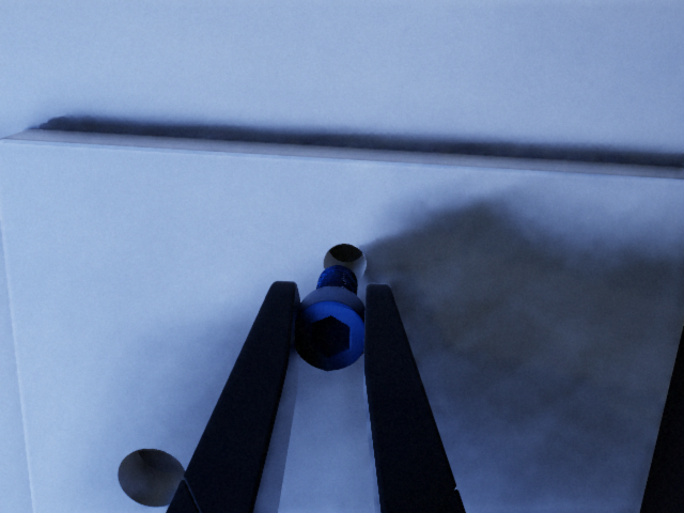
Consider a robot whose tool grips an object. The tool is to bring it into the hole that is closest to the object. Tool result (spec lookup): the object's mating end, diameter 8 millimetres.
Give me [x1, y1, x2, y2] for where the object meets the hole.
[240, 210, 390, 360]
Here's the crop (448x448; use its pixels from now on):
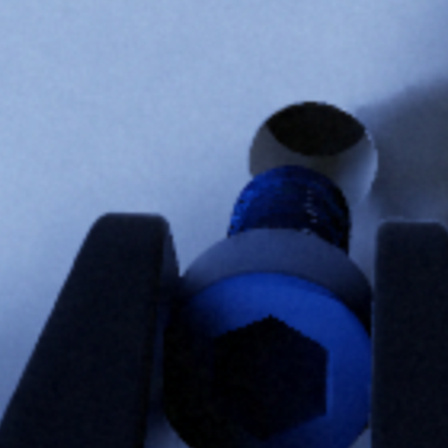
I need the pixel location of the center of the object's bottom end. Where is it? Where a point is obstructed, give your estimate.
[291, 218]
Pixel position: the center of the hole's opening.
[312, 162]
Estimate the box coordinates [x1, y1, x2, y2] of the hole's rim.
[250, 103, 374, 220]
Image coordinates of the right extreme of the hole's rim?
[375, 168]
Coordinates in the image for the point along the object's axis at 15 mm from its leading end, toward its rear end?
[279, 295]
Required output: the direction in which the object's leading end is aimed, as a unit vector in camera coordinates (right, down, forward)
[0.04, -0.28, 0.96]
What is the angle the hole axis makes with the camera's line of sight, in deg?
20
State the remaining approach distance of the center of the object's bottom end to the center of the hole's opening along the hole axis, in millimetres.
9 mm
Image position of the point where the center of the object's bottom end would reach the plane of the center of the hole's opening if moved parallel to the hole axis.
[296, 176]
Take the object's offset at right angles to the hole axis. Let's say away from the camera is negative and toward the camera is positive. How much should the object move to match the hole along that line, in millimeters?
+1 mm
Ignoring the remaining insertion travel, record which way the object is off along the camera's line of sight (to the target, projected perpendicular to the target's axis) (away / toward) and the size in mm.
Away, 1 mm
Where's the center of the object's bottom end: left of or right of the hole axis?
left
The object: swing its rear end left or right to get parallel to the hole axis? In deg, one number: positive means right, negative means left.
1
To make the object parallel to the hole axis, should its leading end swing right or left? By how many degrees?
1° left
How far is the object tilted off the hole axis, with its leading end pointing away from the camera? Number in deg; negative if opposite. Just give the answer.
3
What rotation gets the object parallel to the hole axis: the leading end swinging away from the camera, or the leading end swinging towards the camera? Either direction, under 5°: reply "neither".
neither
